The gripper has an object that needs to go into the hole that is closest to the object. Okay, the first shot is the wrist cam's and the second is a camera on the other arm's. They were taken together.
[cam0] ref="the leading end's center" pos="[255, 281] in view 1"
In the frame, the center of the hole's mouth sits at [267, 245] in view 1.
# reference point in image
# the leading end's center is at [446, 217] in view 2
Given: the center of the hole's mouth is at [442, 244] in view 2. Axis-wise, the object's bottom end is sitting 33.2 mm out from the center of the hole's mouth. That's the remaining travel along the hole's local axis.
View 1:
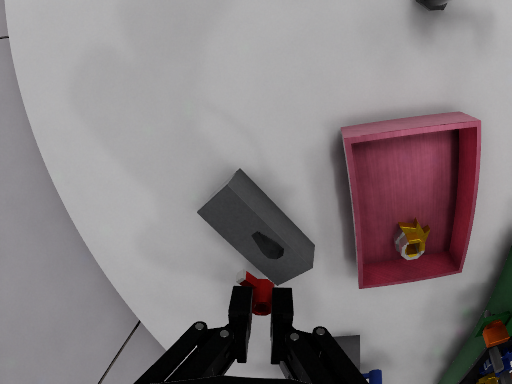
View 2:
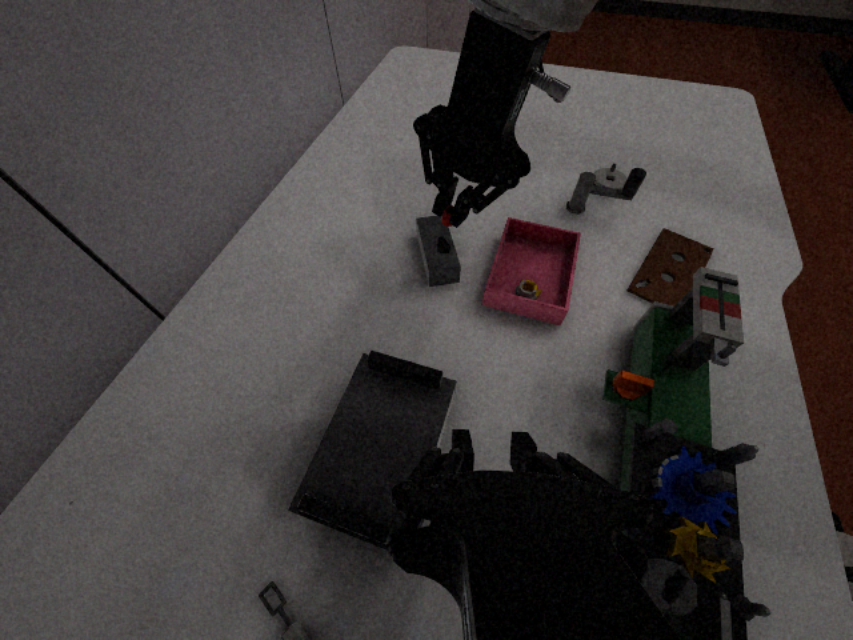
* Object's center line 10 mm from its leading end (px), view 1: [254, 297]
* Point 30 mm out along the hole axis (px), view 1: [255, 281]
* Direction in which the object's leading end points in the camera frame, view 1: [0.06, -0.47, 0.88]
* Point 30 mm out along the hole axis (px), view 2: [443, 221]
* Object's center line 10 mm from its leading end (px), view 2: [448, 209]
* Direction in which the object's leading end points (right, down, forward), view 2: [-0.13, 0.44, 0.89]
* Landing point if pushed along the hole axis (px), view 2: [445, 243]
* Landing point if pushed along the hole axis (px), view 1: [269, 241]
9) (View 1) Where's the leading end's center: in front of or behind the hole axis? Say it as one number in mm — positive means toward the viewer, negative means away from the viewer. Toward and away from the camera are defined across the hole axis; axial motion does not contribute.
3
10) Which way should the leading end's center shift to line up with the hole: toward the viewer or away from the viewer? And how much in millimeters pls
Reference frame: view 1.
Away, 3 mm
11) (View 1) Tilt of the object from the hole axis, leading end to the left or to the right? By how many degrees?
Left, 10°
